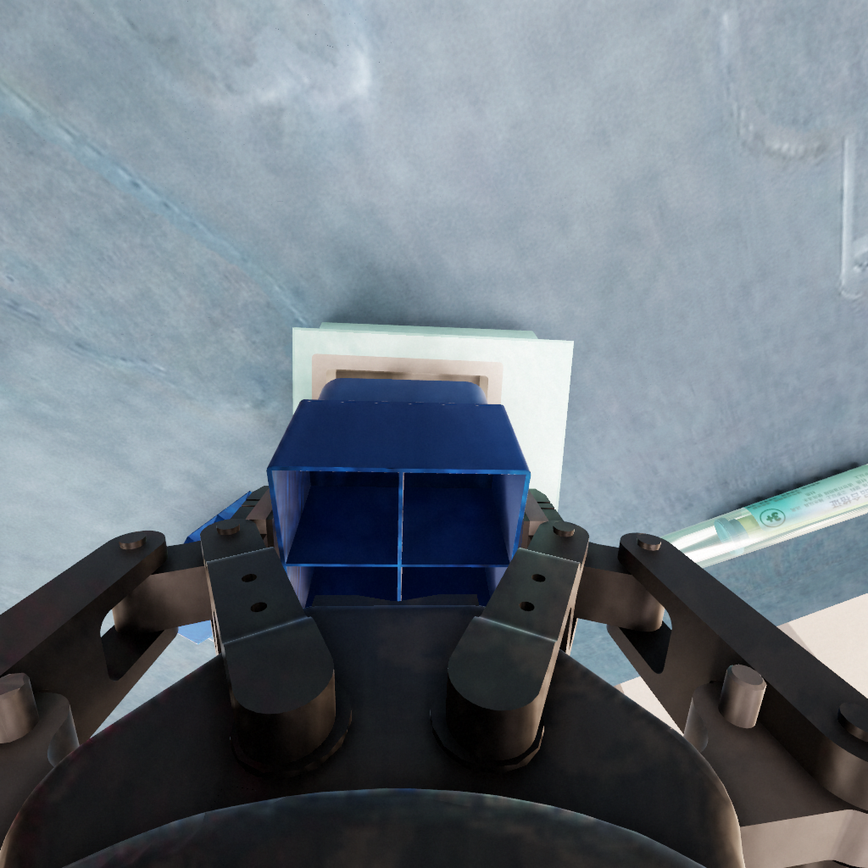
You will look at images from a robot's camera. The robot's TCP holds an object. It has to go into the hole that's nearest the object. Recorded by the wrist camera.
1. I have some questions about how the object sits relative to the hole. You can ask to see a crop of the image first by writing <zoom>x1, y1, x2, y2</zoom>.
<zoom>260, 180, 660, 580</zoom>
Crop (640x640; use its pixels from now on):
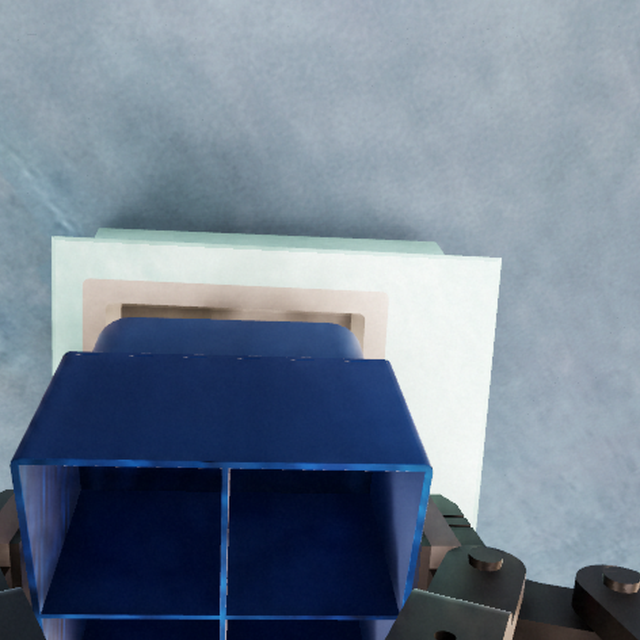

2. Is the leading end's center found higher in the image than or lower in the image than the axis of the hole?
Higher

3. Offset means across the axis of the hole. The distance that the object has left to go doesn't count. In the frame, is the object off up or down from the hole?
up

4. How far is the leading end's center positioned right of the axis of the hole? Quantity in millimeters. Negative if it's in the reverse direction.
-0.6

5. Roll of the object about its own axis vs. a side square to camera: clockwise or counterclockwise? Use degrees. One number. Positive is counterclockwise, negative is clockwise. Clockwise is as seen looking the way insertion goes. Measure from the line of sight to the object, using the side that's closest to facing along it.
0.7

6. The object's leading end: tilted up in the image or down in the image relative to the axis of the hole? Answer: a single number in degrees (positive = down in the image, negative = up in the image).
-19.5

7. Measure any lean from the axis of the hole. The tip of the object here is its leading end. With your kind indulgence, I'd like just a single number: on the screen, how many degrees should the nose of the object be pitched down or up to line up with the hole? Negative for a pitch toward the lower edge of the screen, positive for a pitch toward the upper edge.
-19.5°

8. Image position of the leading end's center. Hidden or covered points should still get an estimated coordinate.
(228, 435)

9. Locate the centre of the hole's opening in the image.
(232, 435)

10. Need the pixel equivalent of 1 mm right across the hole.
3.8

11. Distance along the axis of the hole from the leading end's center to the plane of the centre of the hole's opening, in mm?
Hard to tell from nearly end-on: about 1 to 22 mm. A look from the side would help.

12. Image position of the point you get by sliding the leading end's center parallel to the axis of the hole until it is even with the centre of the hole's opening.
(229, 423)

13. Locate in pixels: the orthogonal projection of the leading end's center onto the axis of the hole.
(231, 448)

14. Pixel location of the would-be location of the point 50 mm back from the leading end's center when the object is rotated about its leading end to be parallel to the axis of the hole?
(223, 494)

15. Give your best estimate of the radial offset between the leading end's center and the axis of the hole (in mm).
3.3 mm
